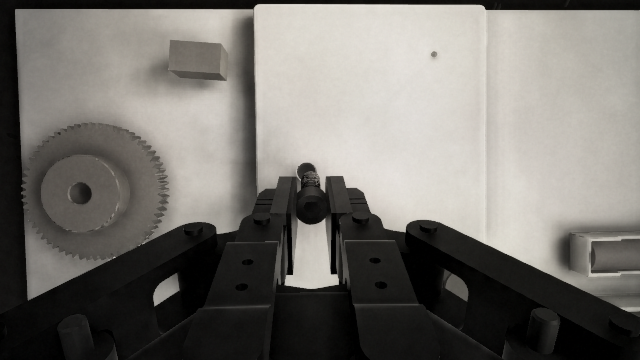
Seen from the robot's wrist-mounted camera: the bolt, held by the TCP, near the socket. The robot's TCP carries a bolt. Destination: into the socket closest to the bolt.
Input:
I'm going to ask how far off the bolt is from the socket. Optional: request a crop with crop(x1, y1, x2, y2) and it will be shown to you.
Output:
crop(240, 140, 340, 240)
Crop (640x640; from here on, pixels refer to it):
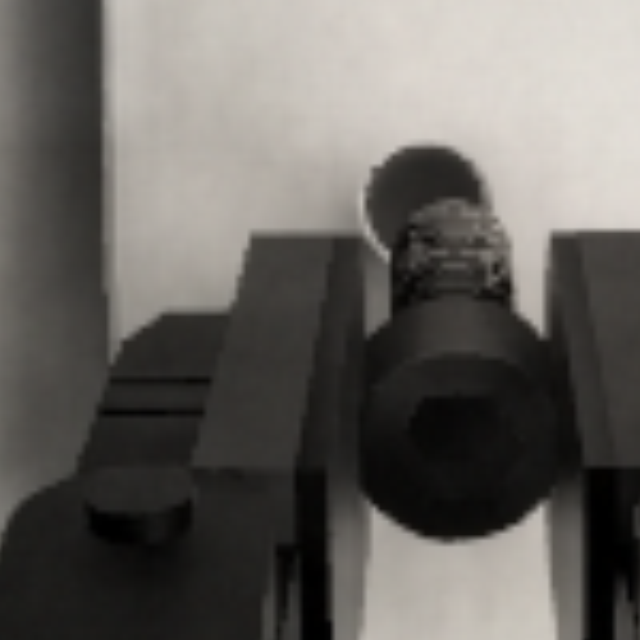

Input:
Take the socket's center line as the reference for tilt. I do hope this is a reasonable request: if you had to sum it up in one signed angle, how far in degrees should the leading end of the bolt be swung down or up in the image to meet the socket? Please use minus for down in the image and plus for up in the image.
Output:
-22°

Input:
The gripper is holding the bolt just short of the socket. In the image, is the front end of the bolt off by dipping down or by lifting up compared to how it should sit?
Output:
up

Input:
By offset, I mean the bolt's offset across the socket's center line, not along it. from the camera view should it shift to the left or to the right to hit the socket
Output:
to the left

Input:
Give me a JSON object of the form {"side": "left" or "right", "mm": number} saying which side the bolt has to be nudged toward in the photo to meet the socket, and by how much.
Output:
{"side": "left", "mm": 2}

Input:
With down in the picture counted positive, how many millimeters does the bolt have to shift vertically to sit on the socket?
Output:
-3 mm
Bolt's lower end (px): (451, 253)
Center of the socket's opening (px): (425, 208)
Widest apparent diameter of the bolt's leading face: 121 px
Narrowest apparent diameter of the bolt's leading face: 109 px
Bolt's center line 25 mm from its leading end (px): (457, 424)
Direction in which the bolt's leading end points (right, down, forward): [-0.04, -0.41, 0.91]
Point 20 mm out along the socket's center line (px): (428, 216)
